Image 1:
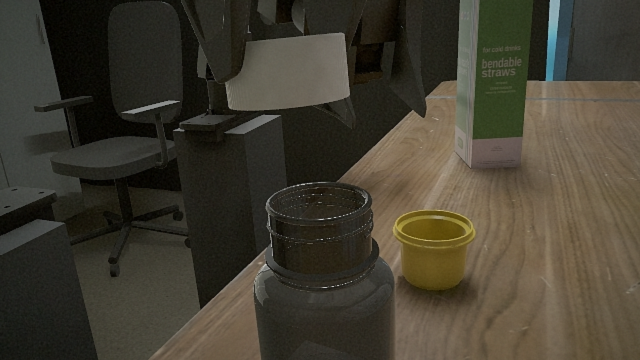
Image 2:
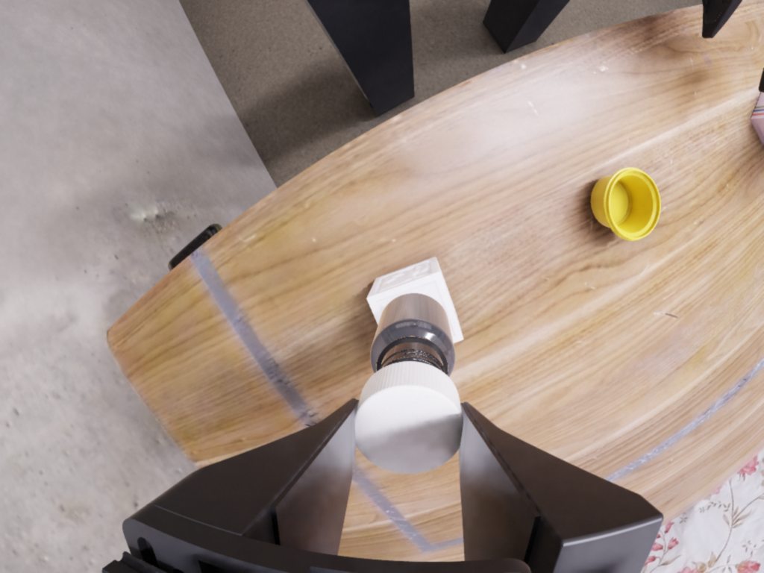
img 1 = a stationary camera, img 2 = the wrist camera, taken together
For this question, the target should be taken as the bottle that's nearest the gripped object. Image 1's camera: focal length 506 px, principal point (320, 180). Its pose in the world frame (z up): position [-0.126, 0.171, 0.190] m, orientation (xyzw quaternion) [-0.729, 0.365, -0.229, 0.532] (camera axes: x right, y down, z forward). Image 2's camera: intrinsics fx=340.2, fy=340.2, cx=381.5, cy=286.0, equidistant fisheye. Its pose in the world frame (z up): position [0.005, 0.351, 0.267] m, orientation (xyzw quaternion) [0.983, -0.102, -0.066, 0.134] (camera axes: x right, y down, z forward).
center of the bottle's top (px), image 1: (318, 198)
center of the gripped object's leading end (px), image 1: (289, 100)
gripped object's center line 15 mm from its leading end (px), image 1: (283, 50)
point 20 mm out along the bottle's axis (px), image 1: (314, 136)
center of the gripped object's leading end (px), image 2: (409, 405)
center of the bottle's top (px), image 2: (411, 388)
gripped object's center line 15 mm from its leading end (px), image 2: (408, 428)
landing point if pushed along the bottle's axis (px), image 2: (411, 367)
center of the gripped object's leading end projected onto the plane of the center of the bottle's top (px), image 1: (296, 189)

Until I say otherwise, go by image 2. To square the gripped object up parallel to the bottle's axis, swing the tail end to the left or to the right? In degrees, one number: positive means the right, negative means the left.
0

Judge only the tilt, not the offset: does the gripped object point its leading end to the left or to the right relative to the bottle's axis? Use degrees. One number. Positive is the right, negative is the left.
0

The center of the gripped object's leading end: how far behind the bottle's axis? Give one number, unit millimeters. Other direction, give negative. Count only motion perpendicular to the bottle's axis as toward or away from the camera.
-11.7

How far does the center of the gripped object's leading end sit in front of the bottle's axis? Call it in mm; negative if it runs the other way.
11.7

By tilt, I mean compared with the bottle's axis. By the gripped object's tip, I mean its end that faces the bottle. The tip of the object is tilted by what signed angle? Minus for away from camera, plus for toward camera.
-4°

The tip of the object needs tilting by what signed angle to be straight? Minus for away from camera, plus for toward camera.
+4°
